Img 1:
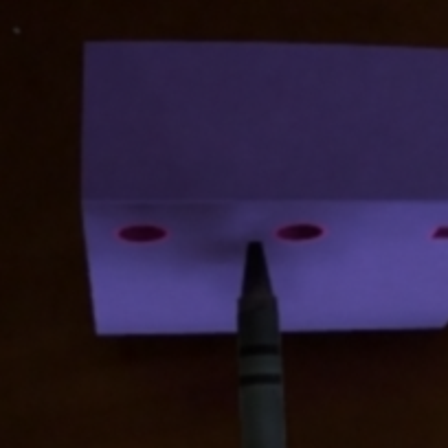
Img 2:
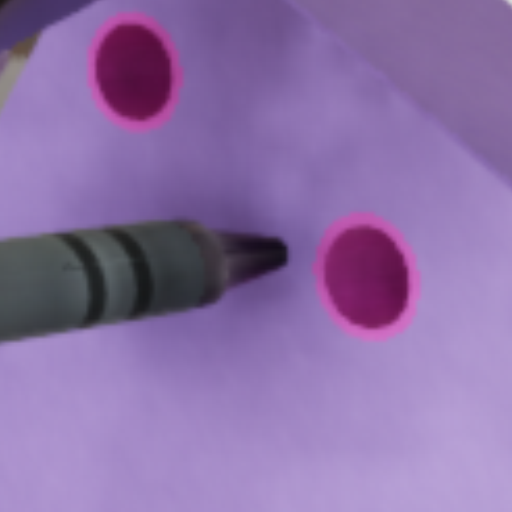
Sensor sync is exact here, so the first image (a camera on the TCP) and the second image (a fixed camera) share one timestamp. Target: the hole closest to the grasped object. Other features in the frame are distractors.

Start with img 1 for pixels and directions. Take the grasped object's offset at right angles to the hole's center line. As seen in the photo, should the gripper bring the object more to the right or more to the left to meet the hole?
It should bring it more to the right.
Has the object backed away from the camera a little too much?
Yes
